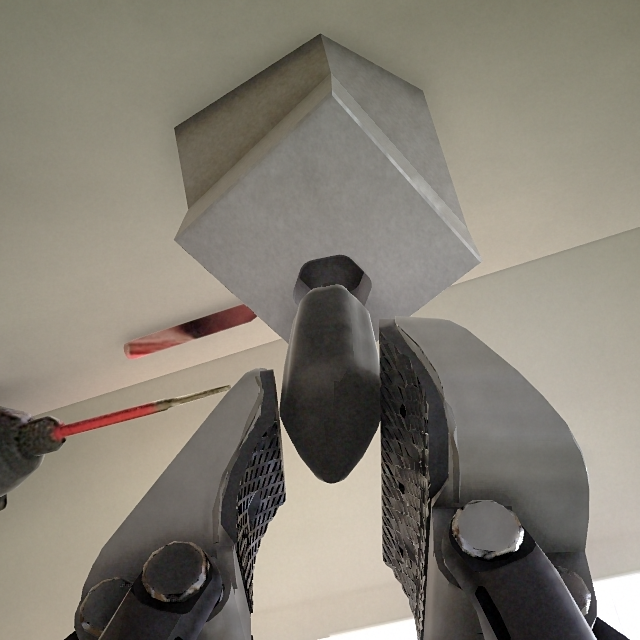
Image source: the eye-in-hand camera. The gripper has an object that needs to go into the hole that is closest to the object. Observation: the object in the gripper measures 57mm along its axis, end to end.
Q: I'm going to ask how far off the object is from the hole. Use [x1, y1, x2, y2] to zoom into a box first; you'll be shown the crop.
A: [160, 120, 540, 500]
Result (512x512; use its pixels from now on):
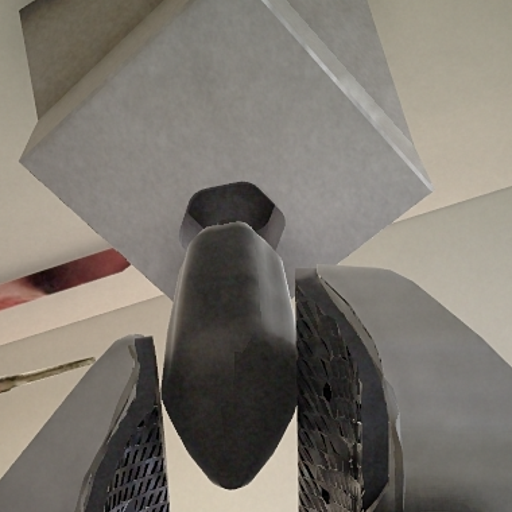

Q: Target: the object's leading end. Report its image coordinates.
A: [230, 231]

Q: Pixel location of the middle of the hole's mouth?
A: [231, 229]

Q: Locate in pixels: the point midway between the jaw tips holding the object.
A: [227, 343]

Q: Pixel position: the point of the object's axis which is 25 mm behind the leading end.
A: [230, 320]

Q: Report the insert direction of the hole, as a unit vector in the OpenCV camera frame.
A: [0.00, -0.49, 0.87]

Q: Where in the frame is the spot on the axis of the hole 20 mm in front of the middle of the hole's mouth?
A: [233, 286]

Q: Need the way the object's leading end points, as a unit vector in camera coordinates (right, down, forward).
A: [0.01, -0.57, 0.83]

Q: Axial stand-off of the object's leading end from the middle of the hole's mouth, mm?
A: 6.6 mm

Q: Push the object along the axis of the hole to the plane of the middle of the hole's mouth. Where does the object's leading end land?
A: [229, 214]

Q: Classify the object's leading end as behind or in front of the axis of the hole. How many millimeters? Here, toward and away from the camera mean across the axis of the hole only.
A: 3.0 mm in front

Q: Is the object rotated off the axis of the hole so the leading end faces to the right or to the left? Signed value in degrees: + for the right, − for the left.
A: 0

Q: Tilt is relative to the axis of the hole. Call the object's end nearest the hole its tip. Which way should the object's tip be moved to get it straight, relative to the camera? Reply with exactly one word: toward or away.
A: away
